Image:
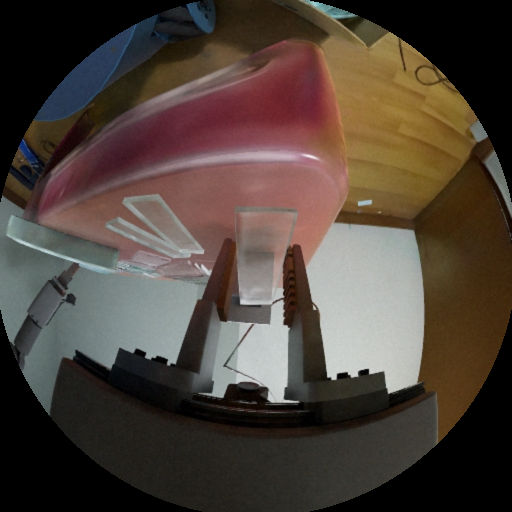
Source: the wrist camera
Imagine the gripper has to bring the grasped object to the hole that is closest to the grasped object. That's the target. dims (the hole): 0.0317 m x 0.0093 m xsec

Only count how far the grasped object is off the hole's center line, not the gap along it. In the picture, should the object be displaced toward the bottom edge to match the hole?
No

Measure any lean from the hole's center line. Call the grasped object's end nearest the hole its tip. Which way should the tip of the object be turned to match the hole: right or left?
Right

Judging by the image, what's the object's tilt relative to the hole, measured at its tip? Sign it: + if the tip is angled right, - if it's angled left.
-3°

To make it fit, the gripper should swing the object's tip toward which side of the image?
Right

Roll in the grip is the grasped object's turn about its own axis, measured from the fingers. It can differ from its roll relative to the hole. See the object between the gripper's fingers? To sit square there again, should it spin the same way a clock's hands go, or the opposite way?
It should spin the same way as a clock's hands, by 6°.

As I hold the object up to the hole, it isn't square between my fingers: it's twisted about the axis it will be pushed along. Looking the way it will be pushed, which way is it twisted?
Counterclockwise

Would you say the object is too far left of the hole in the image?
No

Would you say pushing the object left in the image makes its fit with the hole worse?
No

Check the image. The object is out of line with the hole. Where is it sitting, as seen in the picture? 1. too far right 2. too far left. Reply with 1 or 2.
1

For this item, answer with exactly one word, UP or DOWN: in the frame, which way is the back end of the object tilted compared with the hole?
UP

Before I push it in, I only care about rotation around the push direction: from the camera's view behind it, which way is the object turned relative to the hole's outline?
Counterclockwise

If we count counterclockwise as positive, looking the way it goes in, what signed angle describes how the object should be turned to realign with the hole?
-5°
